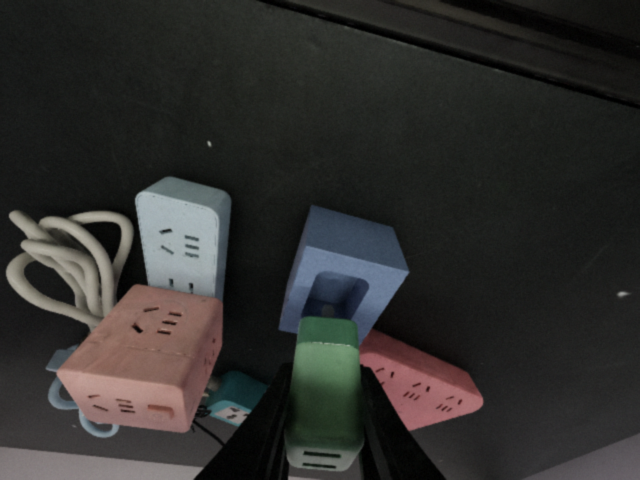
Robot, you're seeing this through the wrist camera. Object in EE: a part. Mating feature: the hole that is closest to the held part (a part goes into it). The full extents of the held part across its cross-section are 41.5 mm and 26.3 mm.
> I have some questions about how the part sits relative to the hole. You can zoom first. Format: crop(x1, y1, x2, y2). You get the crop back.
crop(200, 140, 540, 480)
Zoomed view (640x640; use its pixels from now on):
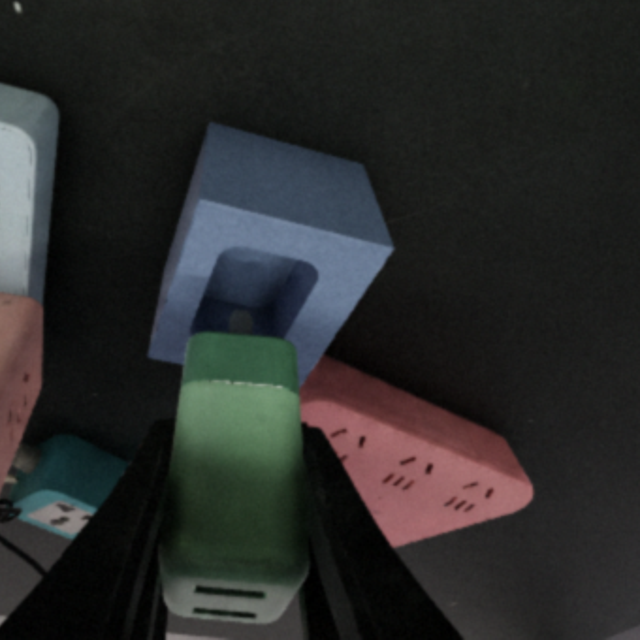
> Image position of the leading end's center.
(239, 324)
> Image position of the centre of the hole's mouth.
(250, 305)
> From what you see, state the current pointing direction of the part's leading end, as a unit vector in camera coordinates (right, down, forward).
[0.06, -0.64, 0.77]
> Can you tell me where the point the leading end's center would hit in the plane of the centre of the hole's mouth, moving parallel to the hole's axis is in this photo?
(240, 294)
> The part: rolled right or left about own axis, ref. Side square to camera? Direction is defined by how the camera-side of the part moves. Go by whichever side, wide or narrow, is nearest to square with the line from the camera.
right
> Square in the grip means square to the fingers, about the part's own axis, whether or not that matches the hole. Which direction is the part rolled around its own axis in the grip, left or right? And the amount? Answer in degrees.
right, 1°
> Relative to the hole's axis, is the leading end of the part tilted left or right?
right
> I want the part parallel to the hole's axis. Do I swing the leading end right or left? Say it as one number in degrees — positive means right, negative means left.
-2
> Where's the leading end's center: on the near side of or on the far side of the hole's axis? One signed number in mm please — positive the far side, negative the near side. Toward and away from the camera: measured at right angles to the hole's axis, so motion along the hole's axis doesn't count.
-5
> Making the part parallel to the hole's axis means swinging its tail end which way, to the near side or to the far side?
near side
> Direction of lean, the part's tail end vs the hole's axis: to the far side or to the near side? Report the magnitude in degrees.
far side, 4°
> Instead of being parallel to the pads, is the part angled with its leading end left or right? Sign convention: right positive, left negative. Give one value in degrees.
0
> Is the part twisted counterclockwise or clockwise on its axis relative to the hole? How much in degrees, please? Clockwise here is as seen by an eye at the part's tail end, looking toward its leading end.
counterclockwise, 13°
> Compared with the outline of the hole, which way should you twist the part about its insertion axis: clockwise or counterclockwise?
Twist it clockwise.
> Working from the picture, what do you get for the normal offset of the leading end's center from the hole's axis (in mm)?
6 mm
